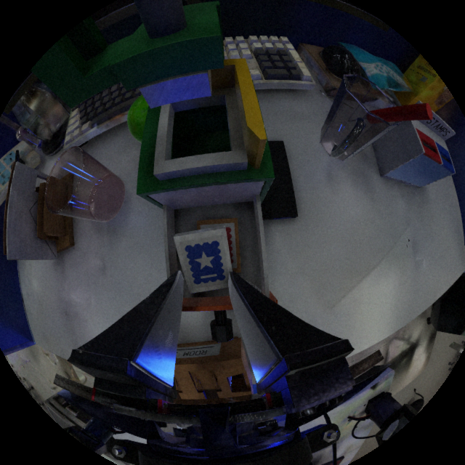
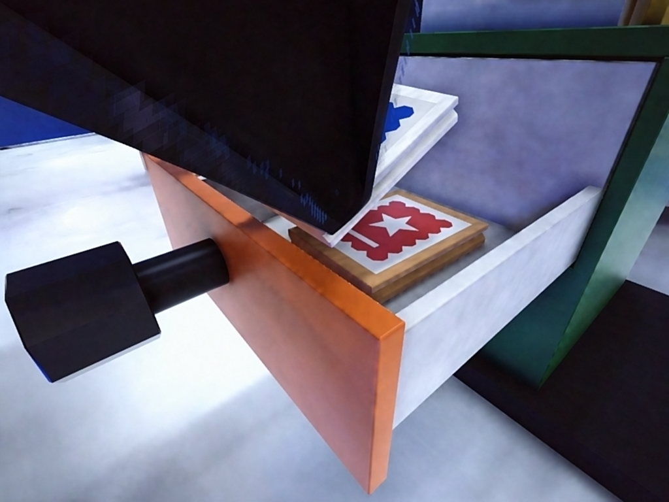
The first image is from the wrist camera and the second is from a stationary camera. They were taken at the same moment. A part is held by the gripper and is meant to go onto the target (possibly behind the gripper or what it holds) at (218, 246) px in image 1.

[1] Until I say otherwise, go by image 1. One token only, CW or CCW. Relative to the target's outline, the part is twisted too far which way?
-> CCW

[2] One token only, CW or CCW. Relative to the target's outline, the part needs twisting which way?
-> CW

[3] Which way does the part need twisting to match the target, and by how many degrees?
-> Clockwise, 6°

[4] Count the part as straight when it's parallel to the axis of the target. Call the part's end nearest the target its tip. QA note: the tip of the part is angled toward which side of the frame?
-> Left

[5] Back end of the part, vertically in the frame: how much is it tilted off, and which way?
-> 23°, down

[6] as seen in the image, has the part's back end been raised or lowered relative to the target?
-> it's been lowered.

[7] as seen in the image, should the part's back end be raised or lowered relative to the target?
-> it should be raised.

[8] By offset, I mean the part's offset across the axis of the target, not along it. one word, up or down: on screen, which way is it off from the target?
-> down

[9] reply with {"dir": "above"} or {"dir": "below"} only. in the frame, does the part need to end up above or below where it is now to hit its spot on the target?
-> {"dir": "above"}

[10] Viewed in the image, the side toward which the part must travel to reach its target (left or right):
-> Right

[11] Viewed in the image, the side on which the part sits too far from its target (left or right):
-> Left
